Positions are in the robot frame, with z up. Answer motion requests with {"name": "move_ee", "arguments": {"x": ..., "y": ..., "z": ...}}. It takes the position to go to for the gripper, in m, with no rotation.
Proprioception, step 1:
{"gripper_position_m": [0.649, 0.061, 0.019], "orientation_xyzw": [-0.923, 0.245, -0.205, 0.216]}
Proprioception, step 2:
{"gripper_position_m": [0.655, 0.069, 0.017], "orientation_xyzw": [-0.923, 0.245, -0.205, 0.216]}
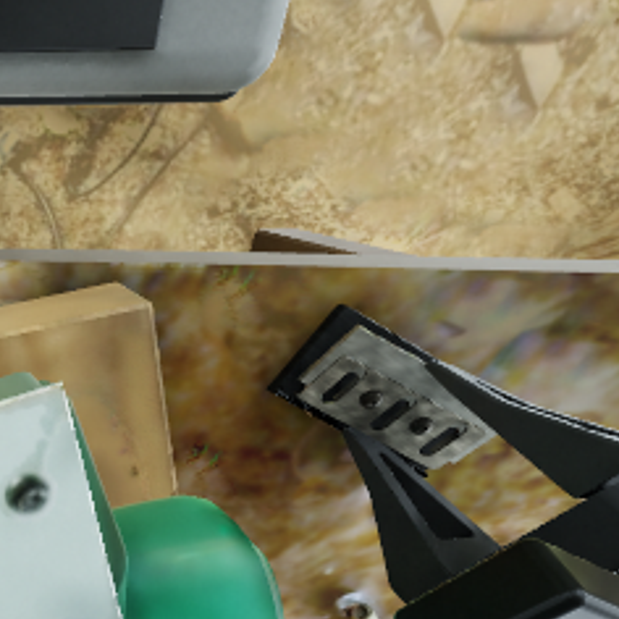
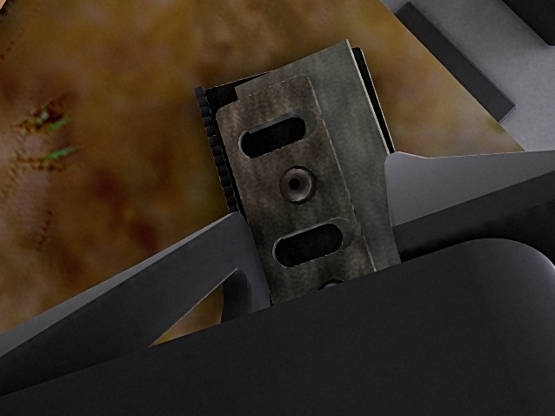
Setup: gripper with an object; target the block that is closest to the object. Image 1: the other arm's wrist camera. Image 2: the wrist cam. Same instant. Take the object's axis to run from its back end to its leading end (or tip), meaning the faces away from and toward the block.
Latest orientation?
[-0.923, 0.245, -0.205, 0.216]
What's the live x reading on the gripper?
0.655
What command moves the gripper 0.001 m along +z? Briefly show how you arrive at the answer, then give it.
Now at [0.655, 0.069, 0.017]
Move by [0.000, 0.000, 0.001]
x: 0.655 + 0.000 = 0.655
y: 0.069 + 0.000 = 0.069
z: 0.017 + 0.001 = 0.018
=> {"name": "move_ee", "arguments": {"x": 0.655, "y": 0.069, "z": 0.018}}
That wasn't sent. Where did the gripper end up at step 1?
[0.649, 0.061, 0.019]
